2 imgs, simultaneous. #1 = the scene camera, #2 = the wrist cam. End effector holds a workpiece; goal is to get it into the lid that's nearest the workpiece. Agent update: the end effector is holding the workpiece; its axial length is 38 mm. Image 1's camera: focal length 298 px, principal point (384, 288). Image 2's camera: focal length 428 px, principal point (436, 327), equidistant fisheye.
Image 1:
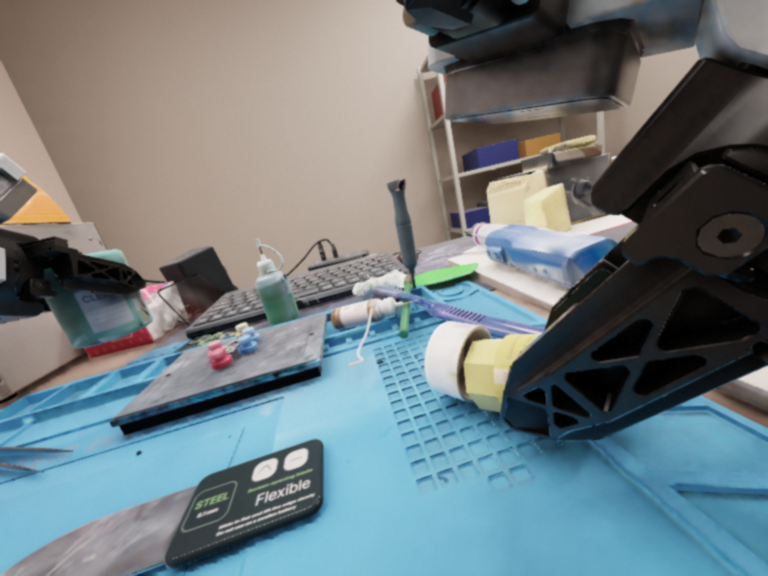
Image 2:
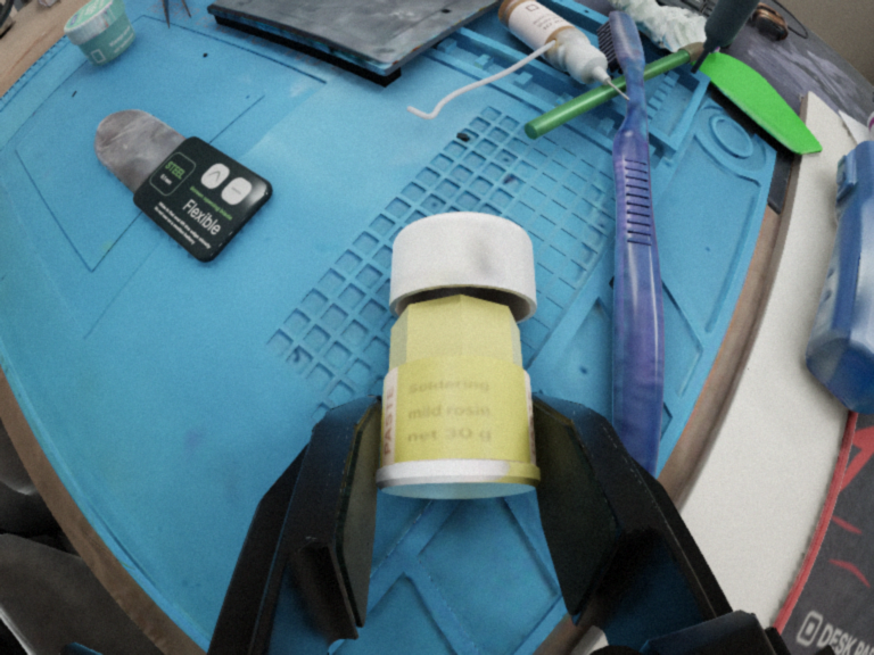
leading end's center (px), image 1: (483, 372)
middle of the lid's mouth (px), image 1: (476, 363)
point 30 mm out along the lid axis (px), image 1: (549, 382)
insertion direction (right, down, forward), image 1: [-0.71, -0.06, 0.71]
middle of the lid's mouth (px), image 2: (463, 311)
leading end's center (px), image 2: (455, 328)
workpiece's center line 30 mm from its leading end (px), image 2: (457, 454)
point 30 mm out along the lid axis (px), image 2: (462, 441)
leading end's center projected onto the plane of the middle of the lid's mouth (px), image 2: (455, 315)
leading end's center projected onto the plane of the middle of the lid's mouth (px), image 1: (476, 370)
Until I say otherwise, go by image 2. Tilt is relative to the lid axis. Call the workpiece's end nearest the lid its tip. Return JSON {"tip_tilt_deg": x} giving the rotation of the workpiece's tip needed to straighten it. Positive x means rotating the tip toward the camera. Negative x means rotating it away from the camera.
{"tip_tilt_deg": 12}
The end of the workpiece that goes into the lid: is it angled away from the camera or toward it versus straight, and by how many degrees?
Away from the camera, 12°
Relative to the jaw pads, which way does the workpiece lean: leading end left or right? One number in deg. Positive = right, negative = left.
1
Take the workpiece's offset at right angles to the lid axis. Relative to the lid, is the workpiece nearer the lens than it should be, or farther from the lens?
Farther
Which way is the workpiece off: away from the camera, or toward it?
away
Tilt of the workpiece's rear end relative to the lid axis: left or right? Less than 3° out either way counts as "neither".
neither
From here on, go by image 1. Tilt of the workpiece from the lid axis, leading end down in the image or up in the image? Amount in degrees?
down, 10°
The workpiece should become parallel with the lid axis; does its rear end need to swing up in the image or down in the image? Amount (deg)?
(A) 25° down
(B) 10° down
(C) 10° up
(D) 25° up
B
